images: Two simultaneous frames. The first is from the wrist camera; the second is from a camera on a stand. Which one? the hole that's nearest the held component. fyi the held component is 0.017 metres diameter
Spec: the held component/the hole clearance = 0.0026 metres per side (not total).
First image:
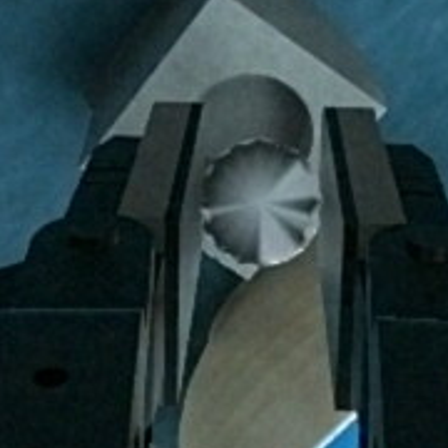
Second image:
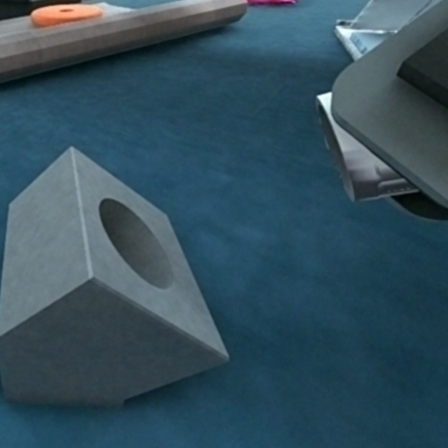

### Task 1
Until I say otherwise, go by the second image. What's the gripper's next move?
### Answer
Tilt the held component's rear end 24.7° up in the image, pivoting on its leading end. Shift the held component 4.6 mm up in the image. Then push it straight in.
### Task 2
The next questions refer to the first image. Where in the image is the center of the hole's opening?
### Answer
[249, 135]
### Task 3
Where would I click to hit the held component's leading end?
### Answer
[261, 201]
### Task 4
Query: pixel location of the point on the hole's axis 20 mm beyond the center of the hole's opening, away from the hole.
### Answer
[253, 184]
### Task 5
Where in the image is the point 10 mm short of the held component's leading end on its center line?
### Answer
[261, 201]
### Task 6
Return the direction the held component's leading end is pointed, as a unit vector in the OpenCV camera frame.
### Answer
[0.00, 0.22, 0.97]
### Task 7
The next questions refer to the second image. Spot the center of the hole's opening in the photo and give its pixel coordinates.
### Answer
[136, 240]
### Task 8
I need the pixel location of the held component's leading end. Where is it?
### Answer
[333, 148]
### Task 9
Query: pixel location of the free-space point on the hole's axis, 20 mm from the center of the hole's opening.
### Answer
[220, 185]
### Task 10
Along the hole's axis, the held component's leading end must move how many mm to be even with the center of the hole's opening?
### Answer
36.0 mm
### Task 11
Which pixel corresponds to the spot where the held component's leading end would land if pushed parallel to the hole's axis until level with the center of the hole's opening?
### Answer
[148, 259]
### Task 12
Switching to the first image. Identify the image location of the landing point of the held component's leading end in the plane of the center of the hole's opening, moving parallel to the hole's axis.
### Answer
[252, 109]
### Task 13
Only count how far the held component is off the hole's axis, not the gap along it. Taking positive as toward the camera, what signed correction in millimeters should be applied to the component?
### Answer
-4.6 mm
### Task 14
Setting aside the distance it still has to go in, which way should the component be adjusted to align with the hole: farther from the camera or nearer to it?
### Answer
Farther
